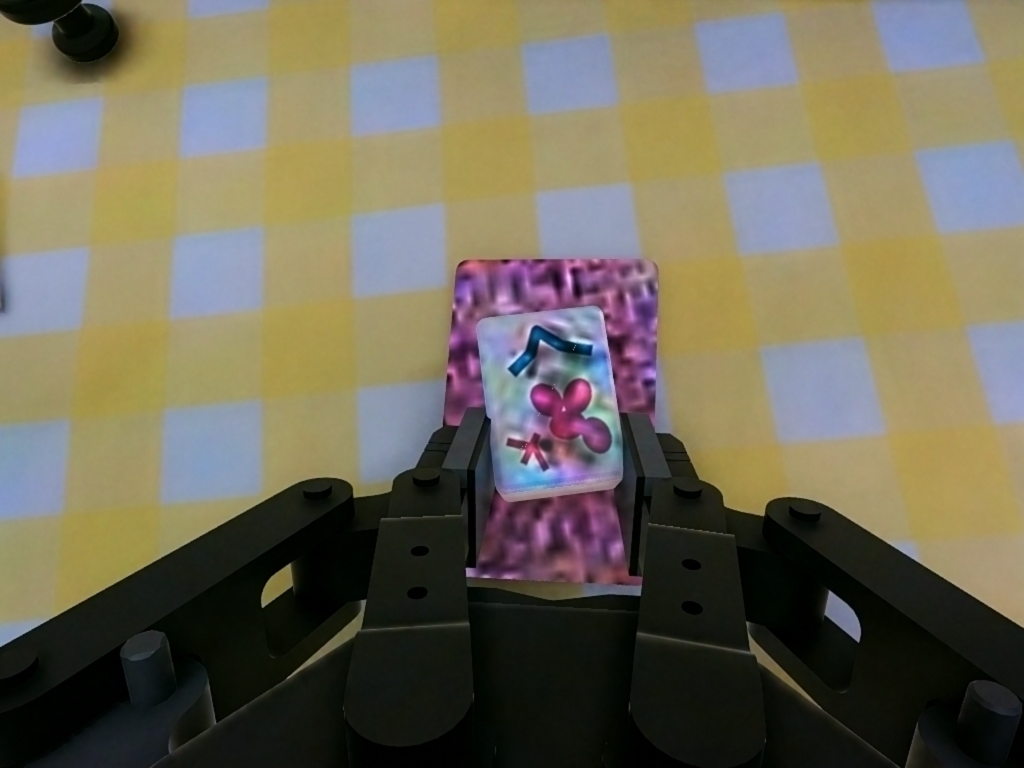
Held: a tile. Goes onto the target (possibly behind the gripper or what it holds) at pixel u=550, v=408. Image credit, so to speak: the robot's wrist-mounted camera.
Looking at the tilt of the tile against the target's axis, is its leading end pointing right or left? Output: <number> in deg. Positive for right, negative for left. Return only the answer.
0
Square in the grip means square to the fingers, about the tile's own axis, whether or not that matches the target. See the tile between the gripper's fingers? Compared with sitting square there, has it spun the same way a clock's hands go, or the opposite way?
It has spun the opposite way to a clock's hands, by 9°.
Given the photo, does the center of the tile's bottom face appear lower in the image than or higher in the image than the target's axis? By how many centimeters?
Lower, 0.24 cm
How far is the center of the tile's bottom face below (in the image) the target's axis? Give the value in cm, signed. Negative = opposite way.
0.24
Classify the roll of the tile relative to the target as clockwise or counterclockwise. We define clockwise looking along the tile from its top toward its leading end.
Counterclockwise
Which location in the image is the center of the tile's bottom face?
(549, 414)
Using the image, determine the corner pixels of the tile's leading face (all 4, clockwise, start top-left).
(483, 344), (595, 331), (619, 489), (499, 503)
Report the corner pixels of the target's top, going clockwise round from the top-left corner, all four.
(456, 254), (658, 259), (659, 589), (428, 575)
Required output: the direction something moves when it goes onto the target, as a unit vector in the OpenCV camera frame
[0.06, 0.26, 0.96]
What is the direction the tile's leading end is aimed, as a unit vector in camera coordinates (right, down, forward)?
[0.06, 0.27, 0.96]
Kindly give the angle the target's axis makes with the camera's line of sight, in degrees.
13°
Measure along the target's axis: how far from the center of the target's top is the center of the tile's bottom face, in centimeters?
Hard to tell from nearly end-on: probably 0.00 to 1.80 cm. A look from the side would help.
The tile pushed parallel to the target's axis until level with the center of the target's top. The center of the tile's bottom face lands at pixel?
(549, 417)
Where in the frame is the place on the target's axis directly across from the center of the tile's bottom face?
(550, 405)
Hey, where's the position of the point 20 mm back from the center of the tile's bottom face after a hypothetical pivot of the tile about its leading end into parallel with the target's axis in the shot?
(548, 396)
